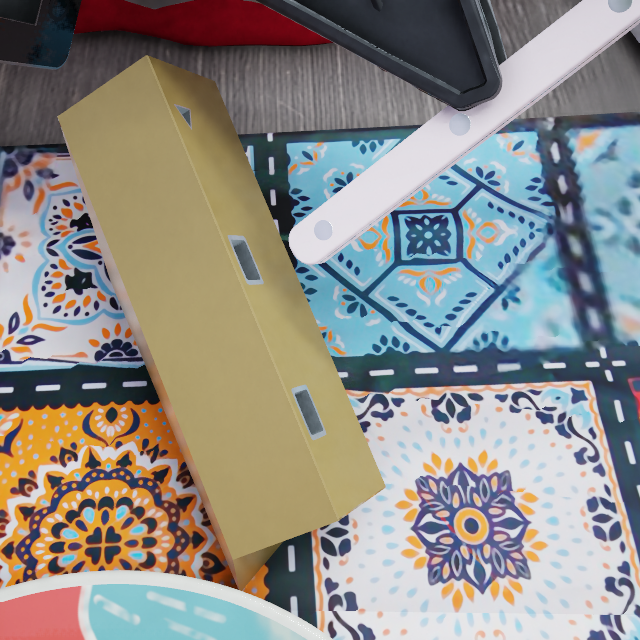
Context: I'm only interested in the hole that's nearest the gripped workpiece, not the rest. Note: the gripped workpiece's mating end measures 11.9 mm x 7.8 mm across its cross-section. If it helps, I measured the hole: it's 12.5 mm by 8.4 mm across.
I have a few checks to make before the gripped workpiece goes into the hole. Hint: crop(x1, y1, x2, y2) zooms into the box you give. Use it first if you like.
crop(200, 120, 430, 350)
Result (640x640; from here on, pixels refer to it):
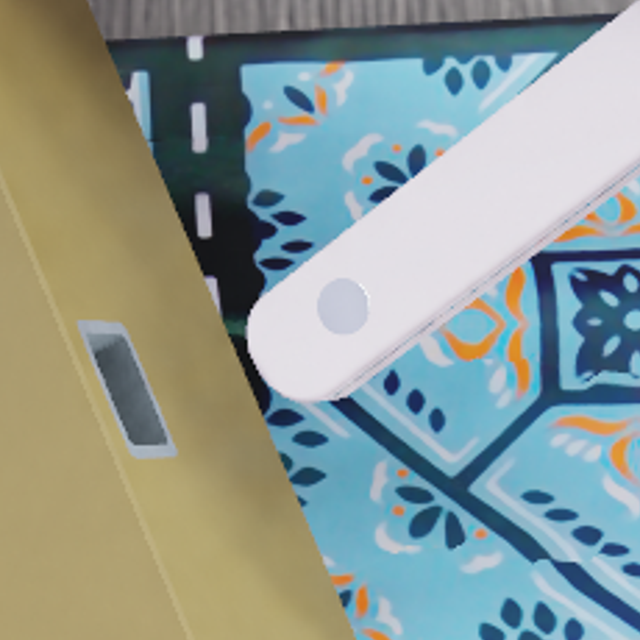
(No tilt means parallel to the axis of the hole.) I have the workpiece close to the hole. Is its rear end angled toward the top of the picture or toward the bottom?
Top
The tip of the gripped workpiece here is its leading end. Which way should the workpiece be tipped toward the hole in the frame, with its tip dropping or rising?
rising
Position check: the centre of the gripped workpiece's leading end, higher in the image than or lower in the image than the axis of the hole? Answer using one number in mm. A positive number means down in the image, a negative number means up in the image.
+5.3
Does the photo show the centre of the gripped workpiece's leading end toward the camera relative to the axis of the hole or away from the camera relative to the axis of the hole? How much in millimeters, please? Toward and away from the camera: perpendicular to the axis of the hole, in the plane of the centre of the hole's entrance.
2.1 mm away
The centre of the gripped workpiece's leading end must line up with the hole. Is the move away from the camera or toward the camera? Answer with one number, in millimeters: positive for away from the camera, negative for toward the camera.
-2.1
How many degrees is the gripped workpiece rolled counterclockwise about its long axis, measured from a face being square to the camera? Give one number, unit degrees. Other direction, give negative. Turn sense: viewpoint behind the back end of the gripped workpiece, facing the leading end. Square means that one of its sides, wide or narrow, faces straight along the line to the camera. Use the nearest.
-12
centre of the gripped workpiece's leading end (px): (272, 372)
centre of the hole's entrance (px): (127, 389)
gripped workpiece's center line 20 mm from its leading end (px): (426, 253)
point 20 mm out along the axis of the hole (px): (289, 302)
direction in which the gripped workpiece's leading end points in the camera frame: [-0.75, 0.54, 0.37]
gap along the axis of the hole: 14.1 mm
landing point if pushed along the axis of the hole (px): (160, 431)
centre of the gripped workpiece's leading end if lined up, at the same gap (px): (240, 328)
